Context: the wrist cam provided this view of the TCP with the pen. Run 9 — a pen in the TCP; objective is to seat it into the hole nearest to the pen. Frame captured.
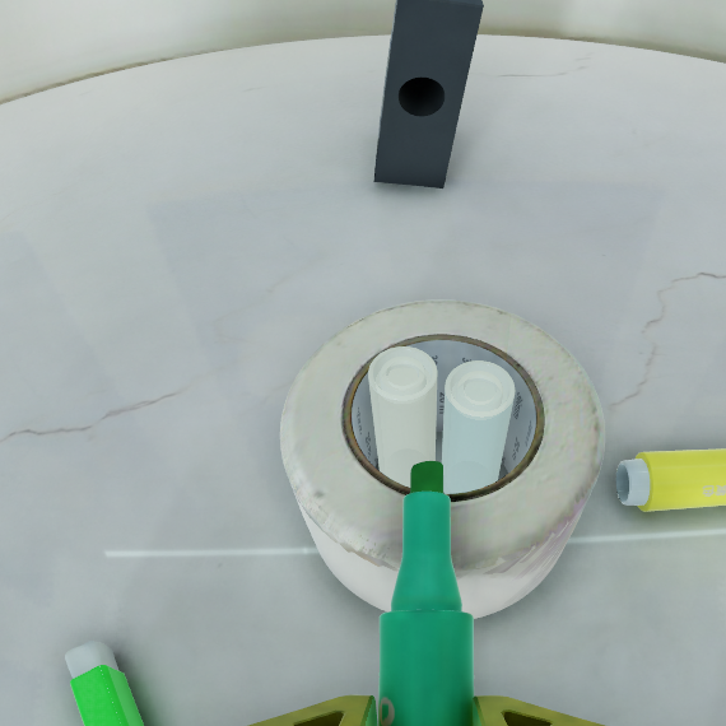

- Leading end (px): [427, 461]
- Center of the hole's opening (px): [421, 97]
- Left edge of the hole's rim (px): [398, 97]
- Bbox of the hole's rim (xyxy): [398, 77, 444, 116]
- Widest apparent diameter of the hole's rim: 46 px
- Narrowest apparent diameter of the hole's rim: 39 px
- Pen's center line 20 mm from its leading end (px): [426, 577]
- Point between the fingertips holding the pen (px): [426, 711]
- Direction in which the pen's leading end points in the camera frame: [0.00, -0.95, 0.30]
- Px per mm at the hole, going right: 2.8
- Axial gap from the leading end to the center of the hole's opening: 157.1 mm
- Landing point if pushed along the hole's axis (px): [421, 70]
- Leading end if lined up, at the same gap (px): [428, 491]
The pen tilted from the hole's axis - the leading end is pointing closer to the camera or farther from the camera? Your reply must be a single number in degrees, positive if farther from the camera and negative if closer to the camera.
-10
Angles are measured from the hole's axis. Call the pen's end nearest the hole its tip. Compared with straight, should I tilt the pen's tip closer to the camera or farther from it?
Farther from the camera.
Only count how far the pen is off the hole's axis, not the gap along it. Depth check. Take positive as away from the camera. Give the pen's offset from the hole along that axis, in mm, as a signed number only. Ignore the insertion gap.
-11.1
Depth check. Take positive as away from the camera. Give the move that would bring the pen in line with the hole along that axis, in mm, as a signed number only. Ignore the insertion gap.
+11.1
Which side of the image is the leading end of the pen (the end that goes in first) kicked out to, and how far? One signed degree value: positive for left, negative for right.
-2°
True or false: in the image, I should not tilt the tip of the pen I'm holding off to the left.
False
